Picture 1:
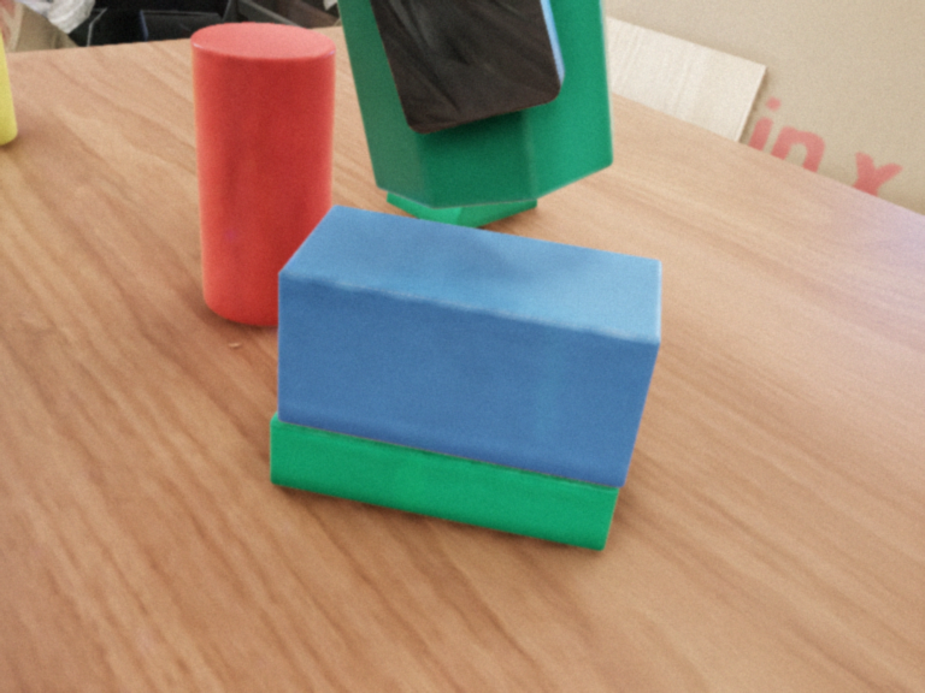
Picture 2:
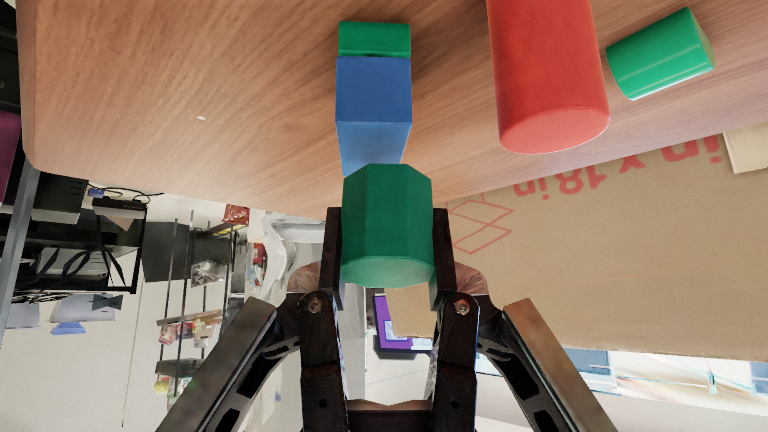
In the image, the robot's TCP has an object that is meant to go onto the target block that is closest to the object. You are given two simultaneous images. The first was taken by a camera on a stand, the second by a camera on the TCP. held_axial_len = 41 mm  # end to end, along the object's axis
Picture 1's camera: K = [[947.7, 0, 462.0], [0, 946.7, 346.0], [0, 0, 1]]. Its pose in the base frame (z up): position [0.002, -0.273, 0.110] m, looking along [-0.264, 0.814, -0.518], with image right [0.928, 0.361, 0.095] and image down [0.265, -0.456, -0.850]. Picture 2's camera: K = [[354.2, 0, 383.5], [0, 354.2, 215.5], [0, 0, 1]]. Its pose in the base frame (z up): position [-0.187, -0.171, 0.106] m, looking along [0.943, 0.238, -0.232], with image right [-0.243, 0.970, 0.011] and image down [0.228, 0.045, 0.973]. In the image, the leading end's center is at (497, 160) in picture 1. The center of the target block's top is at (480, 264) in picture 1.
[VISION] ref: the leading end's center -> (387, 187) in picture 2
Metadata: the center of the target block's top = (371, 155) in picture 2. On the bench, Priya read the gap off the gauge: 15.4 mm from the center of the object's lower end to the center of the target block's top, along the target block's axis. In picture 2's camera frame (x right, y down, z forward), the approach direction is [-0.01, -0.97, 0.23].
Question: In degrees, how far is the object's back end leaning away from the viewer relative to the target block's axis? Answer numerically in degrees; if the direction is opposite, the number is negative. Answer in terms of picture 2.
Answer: -14
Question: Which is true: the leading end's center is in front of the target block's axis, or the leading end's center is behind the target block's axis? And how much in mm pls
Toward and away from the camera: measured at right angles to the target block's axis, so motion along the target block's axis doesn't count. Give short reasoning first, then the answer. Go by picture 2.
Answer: Picture 2: leading end at (387, 187), target block at (371, 155)
Picture 1: leading end at (497, 160), target block at (480, 264)
Let g be the gap along the axis, d the offset away from picture 2's camera, and s the offset to the right in picture 2
s ≈ 6.9 mm
In picture 2 it looks 14.2 mm out along the axis: 0.92 g + 0.39 d - 0.01 s = 14.2
In picture 1 it looks 0.8 mm across the axis (right is positive): 1.0 d + 0.07 s = 0.8
Solving: g = 15.4 mm, d = 0.3 mm
=> 0.3 mm behind
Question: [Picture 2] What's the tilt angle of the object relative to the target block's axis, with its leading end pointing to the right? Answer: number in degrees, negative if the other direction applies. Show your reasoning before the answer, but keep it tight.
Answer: Leading end at (387, 187)
30 mm back along its center line: (387, 250)
If it were straight, that would be at (388, 254)
The difference has a component of 1.2 px to the left
At about 2.4 px/mm, that's 1.2 / 2.4 = 0.5 mm
Its back end leans asin(0.5 / 30) = 1° that way, so its leading end points to the right
=> 1
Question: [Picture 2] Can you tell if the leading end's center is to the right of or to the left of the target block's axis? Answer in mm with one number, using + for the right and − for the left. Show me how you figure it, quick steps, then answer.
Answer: Leading end at (387, 187), target block at (371, 155)
Gap along the axis ≈ 15.4 mm
Pushed straight on, it lands at (386, 155)
Its miss has a component of 15.2 px to the right
Scale that way ≈ 2.19 px/mm
Offset = 15.2 / 2.19 = 6.9 mm
=> 6.9
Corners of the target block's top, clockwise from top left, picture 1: (332, 201), (664, 257), (662, 340), (274, 271)
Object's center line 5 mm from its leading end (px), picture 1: (493, 131)
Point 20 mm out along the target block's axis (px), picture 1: (494, 147)
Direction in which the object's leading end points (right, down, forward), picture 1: [0.15, 0.85, 0.50]
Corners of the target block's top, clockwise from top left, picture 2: (334, 122), (413, 124), (397, 177), (342, 177)
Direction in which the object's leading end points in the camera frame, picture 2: [0.00, -0.89, 0.46]
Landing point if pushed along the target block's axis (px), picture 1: (487, 246)
